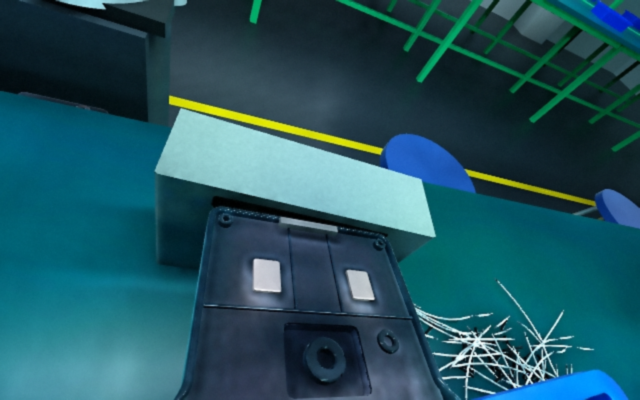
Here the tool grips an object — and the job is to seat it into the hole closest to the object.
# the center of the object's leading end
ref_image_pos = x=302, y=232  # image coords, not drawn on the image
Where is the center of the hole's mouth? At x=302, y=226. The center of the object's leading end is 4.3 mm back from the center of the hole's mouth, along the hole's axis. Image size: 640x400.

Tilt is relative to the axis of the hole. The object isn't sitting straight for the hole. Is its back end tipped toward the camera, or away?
Toward
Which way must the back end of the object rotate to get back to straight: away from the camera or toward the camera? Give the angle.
Away from the camera, 10°
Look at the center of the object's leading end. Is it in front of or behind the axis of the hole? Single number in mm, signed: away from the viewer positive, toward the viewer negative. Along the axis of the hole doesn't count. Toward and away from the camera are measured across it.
-1.7
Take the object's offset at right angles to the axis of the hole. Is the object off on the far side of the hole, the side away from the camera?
No
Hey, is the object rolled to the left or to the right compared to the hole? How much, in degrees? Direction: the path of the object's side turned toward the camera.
Right, 1 degree
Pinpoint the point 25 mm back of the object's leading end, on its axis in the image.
x=308, y=278
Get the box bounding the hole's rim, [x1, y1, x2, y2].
[212, 198, 387, 245]
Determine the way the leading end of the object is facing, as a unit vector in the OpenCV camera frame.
[-0.14, -0.68, 0.72]
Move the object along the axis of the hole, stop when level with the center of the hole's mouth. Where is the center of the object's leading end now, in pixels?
x=302, y=224
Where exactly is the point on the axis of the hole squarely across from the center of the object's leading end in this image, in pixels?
x=302, y=233
